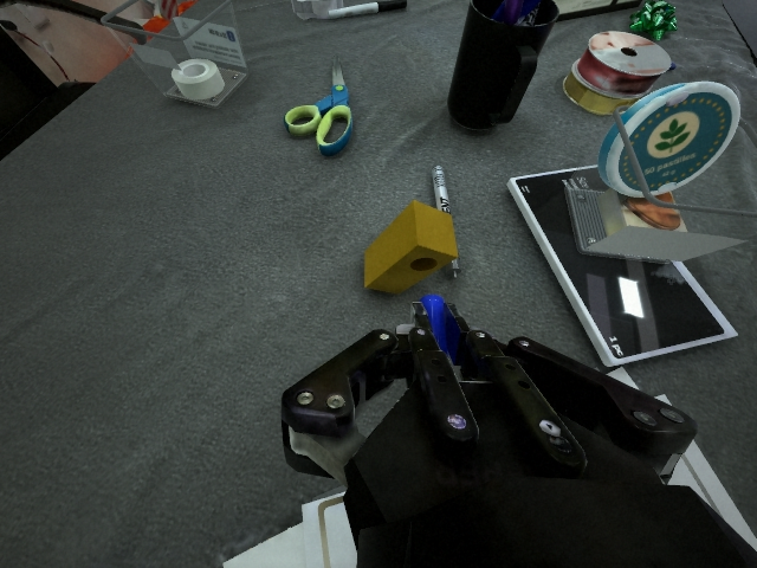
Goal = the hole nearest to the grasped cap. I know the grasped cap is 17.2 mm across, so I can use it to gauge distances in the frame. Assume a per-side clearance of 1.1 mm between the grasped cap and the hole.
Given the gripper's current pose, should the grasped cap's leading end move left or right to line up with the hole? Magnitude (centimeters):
left, 0.3 cm
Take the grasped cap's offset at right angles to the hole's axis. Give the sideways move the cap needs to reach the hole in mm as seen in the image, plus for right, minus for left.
-3 mm
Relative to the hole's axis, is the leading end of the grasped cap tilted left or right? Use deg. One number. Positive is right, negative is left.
2
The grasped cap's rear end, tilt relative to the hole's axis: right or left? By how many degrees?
left, 2°
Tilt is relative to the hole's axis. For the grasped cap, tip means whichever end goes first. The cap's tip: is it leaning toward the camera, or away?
away
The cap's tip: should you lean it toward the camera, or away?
toward
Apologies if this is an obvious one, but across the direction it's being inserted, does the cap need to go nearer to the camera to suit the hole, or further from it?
nearer
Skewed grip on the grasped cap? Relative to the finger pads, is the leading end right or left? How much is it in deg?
0°
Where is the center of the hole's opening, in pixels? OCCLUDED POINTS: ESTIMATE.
(423, 264)
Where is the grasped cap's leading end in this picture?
(431, 300)
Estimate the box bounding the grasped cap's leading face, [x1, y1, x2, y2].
[418, 294, 444, 306]
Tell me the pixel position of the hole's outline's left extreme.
(409, 266)
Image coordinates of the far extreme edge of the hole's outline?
(424, 270)
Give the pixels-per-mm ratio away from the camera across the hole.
0.7
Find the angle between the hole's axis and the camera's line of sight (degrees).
62°
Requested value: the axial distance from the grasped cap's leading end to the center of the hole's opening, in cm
2.5 cm
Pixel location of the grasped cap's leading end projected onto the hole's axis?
(426, 297)
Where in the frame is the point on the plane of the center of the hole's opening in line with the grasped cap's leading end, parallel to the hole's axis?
(427, 268)
